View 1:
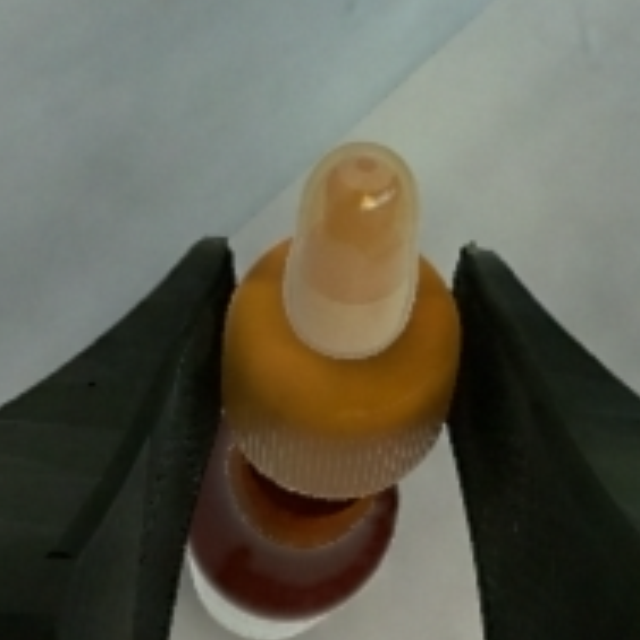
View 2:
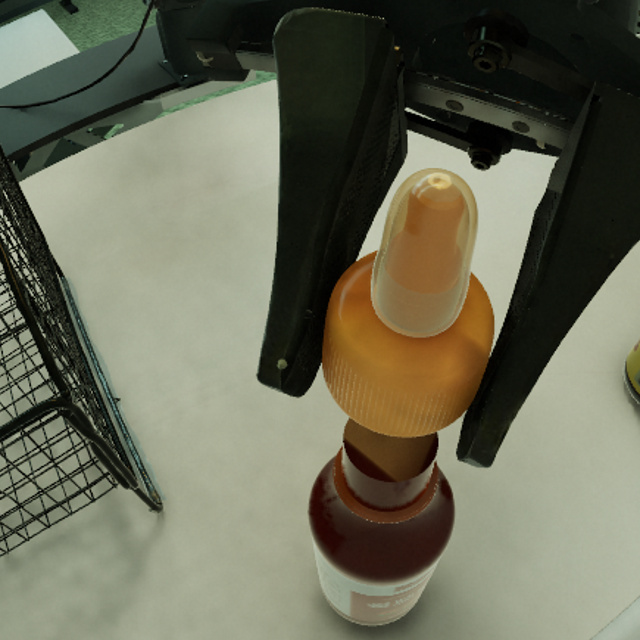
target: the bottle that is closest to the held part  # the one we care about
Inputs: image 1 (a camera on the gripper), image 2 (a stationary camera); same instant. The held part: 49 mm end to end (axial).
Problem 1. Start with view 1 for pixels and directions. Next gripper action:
Swing the held part's top 3.9 deg right and 8.7 deg down in the image, pivoting on its leading end. Then push it straight on.
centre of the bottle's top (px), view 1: (314, 441)
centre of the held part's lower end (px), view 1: (336, 382)
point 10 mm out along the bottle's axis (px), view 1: (320, 425)
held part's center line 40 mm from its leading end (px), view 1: (355, 206)
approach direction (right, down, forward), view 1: [-0.14, 0.59, 0.79]
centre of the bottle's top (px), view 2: (391, 438)
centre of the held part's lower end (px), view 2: (402, 362)
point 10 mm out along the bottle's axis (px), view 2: (394, 418)
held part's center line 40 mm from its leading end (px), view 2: (431, 236)
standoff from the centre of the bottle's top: 32.5 mm
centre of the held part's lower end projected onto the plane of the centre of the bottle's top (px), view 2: (391, 438)
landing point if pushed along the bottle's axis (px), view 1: (314, 440)
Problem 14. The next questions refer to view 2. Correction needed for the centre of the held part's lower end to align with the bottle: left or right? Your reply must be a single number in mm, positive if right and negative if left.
0.0
